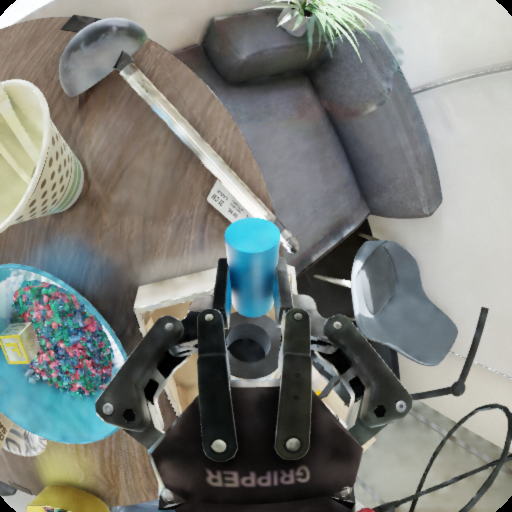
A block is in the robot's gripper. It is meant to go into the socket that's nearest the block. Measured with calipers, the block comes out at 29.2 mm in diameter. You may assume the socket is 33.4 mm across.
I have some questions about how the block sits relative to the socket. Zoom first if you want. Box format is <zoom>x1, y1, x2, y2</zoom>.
<zoom>130, 180, 360, 410</zoom>
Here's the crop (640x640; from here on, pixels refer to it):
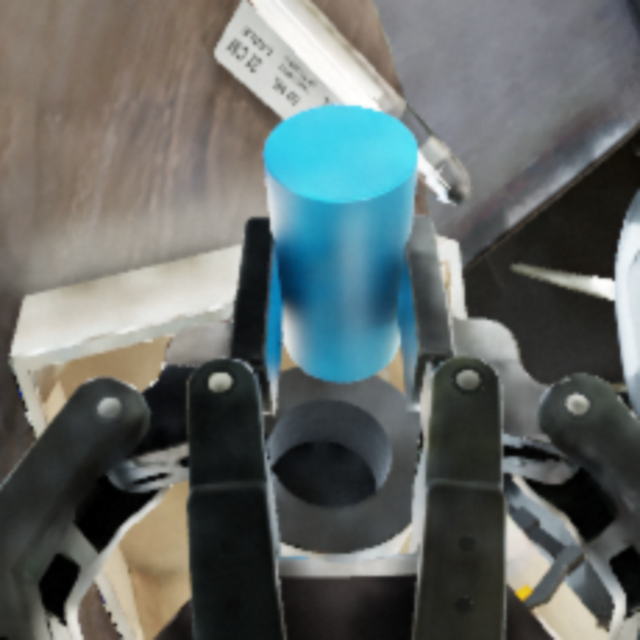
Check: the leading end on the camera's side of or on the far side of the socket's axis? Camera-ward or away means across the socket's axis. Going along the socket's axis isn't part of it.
far side
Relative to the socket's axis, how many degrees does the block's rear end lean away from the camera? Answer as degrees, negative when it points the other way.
-2
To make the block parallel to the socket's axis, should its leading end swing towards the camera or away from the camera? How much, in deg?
towards, 2 degrees
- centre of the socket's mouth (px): (330, 451)
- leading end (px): (342, 334)
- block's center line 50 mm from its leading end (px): (341, 185)
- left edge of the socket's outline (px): (269, 438)
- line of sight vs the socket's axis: 27 degrees
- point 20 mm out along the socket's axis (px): (338, 415)
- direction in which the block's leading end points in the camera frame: [0.00, 0.72, 0.69]
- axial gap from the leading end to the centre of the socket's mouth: 29.5 mm
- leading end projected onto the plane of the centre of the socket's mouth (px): (331, 395)
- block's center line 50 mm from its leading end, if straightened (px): (370, 184)
